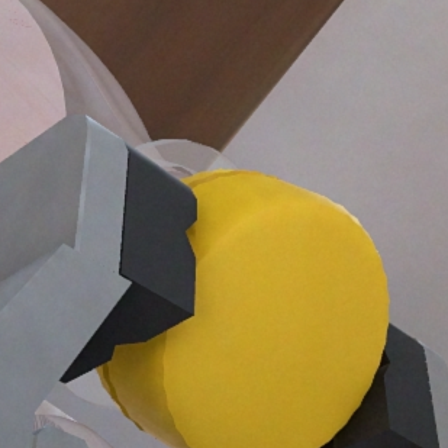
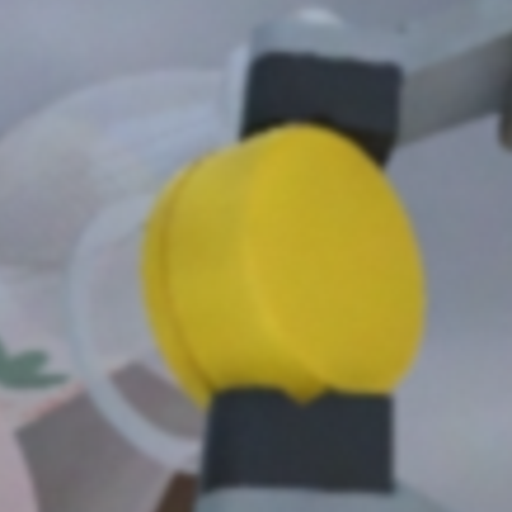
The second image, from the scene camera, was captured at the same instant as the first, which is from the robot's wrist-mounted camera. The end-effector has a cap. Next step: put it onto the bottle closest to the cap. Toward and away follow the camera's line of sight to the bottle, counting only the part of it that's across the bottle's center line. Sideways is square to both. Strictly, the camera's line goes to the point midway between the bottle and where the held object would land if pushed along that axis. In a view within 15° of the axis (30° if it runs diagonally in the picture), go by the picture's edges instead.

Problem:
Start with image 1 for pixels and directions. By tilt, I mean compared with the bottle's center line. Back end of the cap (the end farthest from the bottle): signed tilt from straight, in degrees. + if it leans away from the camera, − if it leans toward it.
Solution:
-9.6°
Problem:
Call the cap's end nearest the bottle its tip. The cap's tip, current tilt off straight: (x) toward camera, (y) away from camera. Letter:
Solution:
y
